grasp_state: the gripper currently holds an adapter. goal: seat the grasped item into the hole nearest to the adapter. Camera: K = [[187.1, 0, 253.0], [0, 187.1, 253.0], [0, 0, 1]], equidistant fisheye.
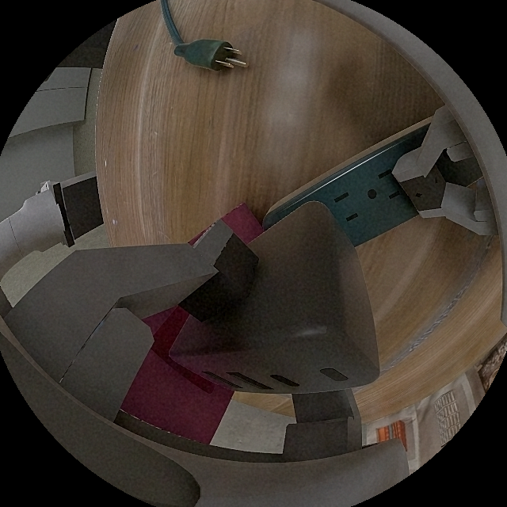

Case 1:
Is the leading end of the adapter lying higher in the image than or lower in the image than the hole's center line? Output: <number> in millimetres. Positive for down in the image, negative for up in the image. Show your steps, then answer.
Leading end at (220, 327), hole at (208, 329)
Gap along the axis ≈ 8.3 mm
Pushed straight in, it lands at (208, 329)
Its miss has a component of 0.3 px down in the image
Scale that way ≈ 2.32 px/mm
Offset = 0.3 / 2.32 = 0.1 mm
Final answer: 0.1

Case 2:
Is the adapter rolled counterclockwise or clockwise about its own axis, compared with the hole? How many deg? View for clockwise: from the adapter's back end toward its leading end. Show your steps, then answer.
Across its leading end, its midline runs from (194, 308) to (244, 343)
Matched to the hole, that would run from (196, 304) to (243, 346)
So it's rolled about 7° counterclockwise
Final answer: Counterclockwise, 7°

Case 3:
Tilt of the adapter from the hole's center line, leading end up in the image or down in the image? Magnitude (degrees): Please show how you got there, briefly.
Leading end at (220, 327)
50 mm back along its center line: (344, 279)
If it were straight, that would be at (352, 291)
The difference has a component of 13.1 px up in the image
At about 4.01 px/mm, that's 13.1 / 4.01 = 3.3 mm
Its back end leans asin(3.3 / 50) = 4° that way, so its leading end points down in the image
Final answer: Down, 4°

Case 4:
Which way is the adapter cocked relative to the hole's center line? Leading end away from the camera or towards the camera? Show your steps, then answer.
Leading end at (220, 327)
50 mm back along its center line: (344, 279)
If it were straight, that would be at (352, 291)
The difference has a component of 2.7 px towards the camera
At about 0.57 px/mm, that's 2.7 / 0.57 = 4.7 mm
Its back end leans asin(4.7 / 50) = 5° that way, so its leading end points away from the camera
Final answer: Away

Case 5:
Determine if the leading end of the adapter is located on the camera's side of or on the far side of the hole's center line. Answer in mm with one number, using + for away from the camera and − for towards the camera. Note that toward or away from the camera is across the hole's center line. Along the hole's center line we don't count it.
-0.2
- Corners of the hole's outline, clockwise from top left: (209, 269), (249, 316), (210, 395), (145, 344)
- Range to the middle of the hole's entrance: 8.2 cm
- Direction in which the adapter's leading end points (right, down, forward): [-0.68, 0.46, 0.57]
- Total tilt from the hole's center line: 7°
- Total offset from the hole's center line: 0.2 mm
